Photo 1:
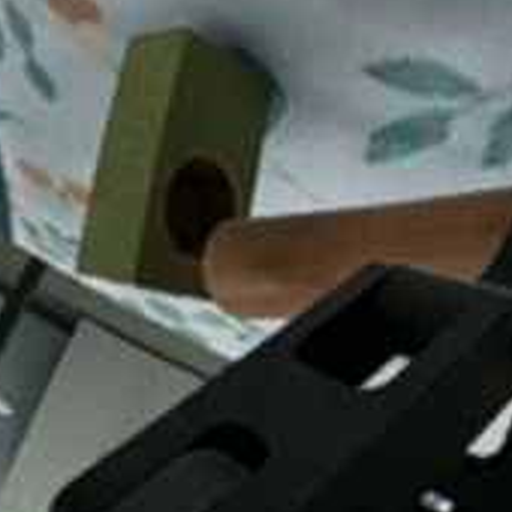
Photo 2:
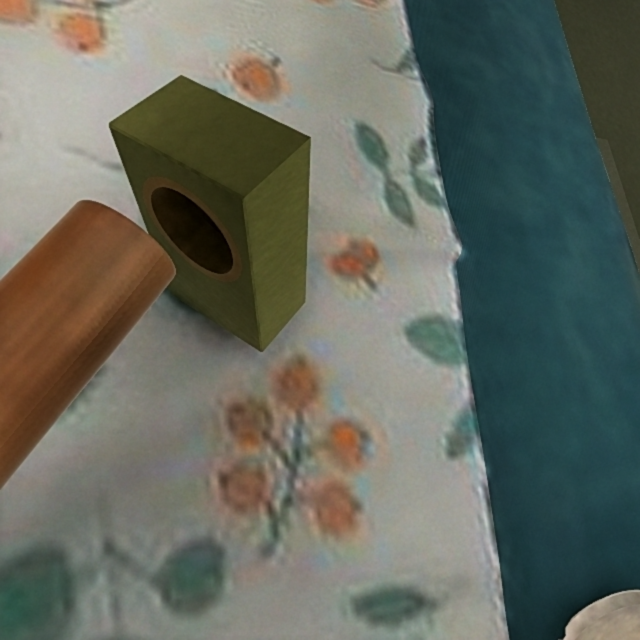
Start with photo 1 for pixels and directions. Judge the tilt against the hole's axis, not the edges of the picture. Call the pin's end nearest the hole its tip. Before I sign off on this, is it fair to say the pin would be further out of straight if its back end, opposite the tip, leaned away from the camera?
No
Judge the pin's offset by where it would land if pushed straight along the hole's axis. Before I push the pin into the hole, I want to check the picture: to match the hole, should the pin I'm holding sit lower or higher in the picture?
higher
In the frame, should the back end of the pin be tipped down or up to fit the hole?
down
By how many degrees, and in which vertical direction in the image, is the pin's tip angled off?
7° down
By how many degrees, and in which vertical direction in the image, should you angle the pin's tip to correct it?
7° up
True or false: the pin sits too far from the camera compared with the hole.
False
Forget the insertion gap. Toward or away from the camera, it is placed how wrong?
Too much toward the camera
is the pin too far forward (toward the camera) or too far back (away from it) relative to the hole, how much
too far forward, 4.8 mm
